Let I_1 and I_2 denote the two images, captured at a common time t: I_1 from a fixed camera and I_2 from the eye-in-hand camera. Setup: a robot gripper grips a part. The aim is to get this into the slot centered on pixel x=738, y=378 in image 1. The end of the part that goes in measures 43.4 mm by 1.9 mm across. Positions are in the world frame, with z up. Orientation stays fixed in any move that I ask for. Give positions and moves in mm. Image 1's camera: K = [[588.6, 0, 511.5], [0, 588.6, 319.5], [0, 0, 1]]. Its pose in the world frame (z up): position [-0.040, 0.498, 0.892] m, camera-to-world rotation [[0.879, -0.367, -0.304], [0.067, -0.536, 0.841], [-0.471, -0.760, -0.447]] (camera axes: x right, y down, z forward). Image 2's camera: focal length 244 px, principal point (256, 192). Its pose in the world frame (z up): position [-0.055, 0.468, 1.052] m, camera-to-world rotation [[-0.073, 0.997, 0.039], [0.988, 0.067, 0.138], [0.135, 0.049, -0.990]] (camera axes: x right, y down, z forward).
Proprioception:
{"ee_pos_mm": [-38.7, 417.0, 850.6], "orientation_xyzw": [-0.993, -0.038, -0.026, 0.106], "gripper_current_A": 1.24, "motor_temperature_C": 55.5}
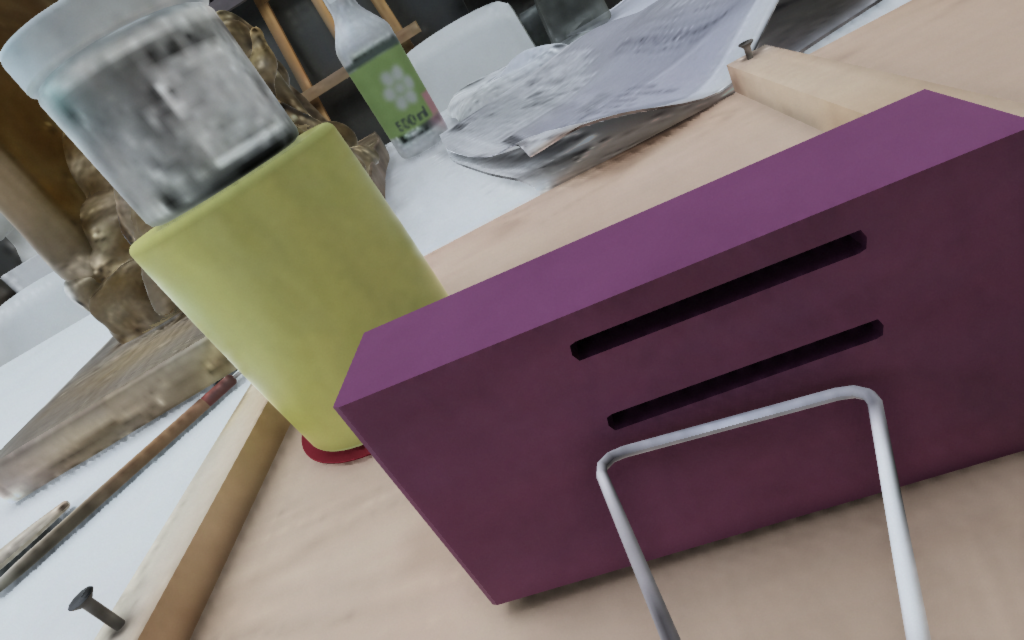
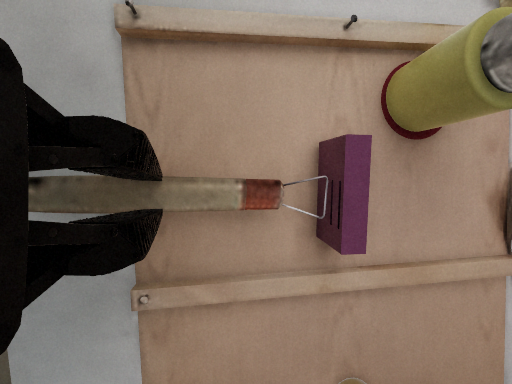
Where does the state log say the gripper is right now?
[-38.7, 417.0, 850.6]
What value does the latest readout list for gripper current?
1.24 A
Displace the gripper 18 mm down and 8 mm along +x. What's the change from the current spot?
[8.0, 0.0, -18.0]
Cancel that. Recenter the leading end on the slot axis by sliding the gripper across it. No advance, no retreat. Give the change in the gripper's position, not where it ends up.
[4.9, 0.3, 4.2]
